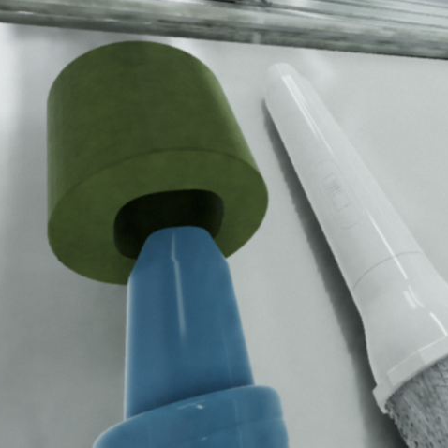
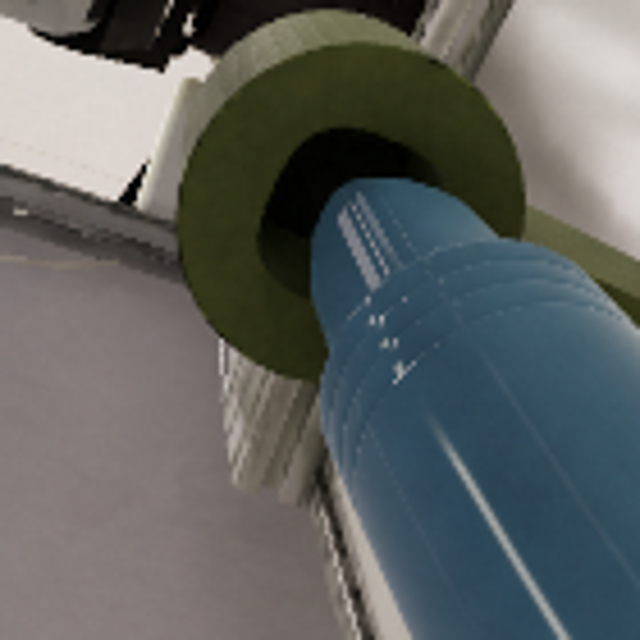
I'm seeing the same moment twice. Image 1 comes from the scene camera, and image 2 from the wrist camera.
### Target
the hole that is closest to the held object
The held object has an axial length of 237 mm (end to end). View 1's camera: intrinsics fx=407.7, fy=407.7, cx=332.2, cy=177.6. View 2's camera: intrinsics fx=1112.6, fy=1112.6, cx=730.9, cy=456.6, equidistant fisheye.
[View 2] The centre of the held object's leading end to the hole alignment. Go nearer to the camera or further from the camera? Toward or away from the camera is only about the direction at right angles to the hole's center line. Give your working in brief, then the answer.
View 2: leading end at [377, 231], hole at [354, 222]
View 1: leading end at [176, 243], hole at [171, 226]
Let g be the gap along the axis, d the offset away from view 2's camera, and s the offset to the right in view 2
s ≈ 2.2 mm
In view 2 it looks 2.4 mm out along the axis: 0.31 g + 0.95 d - 0.02 s = 2.4
In view 1 it looks 4.2 mm out along the axis: 0.79 g + 0.38 d + 0.48 s = 4.2
Solving: g = 3.3 mm, d = 1.5 mm
Answer: nearer
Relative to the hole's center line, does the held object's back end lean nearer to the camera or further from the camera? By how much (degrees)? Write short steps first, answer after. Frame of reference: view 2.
If it were straight, the held object would be seen about 19° from end-on
It's seen about 30° from end-on
Its back end leans 30 - 19 = 11° further from the camera, so its leading end points nearer to the camera
Answer: 11° further
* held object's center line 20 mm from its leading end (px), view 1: [184, 330]
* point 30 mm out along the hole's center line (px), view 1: [200, 348]
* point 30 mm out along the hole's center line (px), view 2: [390, 301]
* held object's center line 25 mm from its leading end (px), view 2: [435, 326]
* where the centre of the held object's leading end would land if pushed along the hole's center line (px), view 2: [373, 224]
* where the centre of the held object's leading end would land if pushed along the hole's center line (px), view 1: [174, 232]
